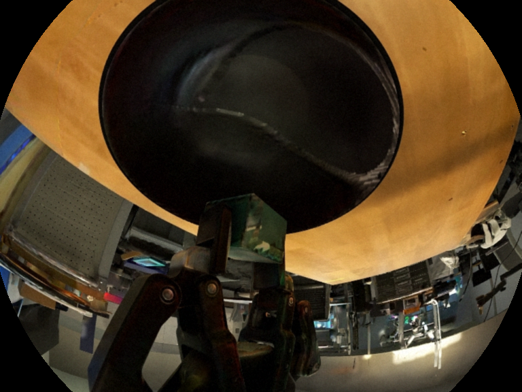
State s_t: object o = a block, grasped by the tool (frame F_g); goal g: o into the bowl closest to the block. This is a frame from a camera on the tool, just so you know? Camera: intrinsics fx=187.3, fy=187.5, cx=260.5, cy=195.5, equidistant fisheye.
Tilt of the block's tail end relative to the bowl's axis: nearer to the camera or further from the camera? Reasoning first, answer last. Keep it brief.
If it were straight, the block would be seen about 59° from end-on
It's seen about 68° from end-on
Its tail end leans 68 - 59 = 9° further from the camera, so its leading end points nearer to the camera
Answer: Further

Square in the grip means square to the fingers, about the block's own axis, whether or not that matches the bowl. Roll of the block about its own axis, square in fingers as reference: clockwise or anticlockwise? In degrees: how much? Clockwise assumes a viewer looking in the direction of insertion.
8° clockwise

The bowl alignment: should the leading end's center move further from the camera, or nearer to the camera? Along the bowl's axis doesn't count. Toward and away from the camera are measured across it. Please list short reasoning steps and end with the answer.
Leading end at (246, 211), bowl at (240, 165)
Gap along the axis ≈ 6.4 mm
Pushed straight in, it lands at (247, 203)
Its miss has a component of 35.8 px further from the camera
Scale that way ≈ 1.07 px/mm
Offset = 35.8 / 1.07 = 33.5 mm
Answer: Nearer

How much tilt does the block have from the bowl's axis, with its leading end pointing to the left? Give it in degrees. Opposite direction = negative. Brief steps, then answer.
Leading end at (246, 211)
20 mm back along its center line: (239, 241)
If it were straight, that would be at (243, 240)
The difference has a component of 3.7 px to the left
At about 1.69 px/mm, that's 3.7 / 1.69 = 2.2 mm
Its tail end leans asin(2.2 / 20) = 6° that way, so its leading end points to the right
Answer: -6

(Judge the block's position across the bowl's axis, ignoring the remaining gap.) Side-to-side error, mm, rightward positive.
7.3 mm
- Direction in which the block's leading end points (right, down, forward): [0.18, -0.87, 0.46]
